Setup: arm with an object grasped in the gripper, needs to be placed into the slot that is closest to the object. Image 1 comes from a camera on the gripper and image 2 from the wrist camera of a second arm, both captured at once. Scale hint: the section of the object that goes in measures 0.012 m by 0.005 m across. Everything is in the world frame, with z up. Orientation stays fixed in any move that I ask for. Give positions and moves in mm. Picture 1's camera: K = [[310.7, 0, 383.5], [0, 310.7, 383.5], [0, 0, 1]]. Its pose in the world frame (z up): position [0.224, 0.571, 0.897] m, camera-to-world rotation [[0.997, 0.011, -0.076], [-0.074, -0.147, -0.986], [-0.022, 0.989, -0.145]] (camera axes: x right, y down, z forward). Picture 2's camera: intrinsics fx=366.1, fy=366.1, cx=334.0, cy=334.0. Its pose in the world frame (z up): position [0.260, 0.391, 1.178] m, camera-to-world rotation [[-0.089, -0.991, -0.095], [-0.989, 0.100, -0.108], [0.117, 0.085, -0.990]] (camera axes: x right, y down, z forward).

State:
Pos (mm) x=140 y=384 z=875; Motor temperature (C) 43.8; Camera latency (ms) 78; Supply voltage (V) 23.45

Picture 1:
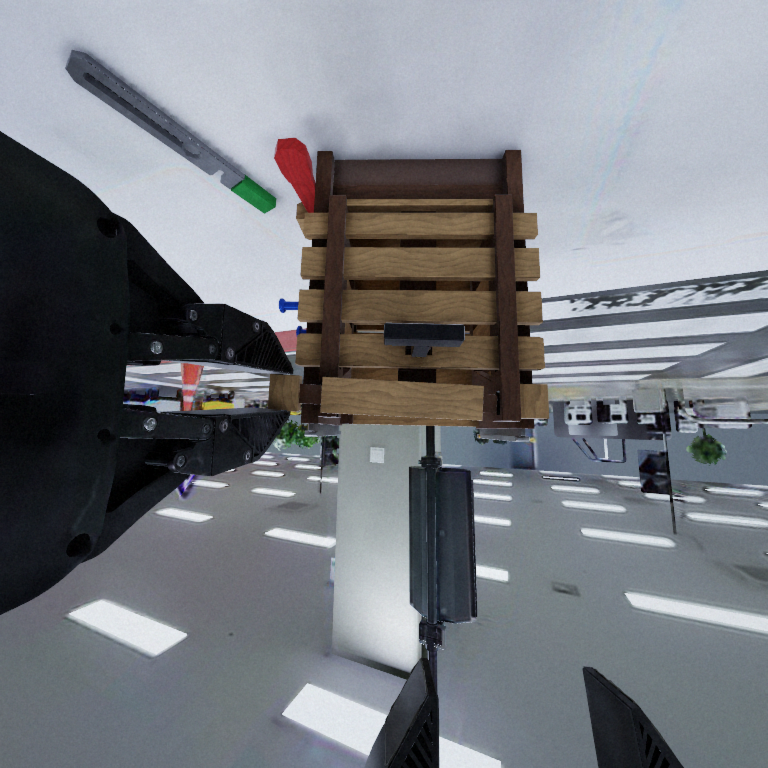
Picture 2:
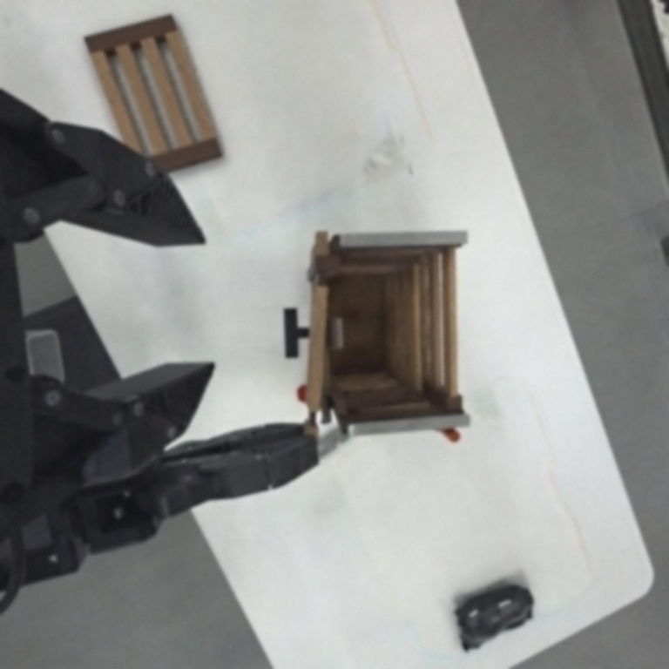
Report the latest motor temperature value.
43.8 C
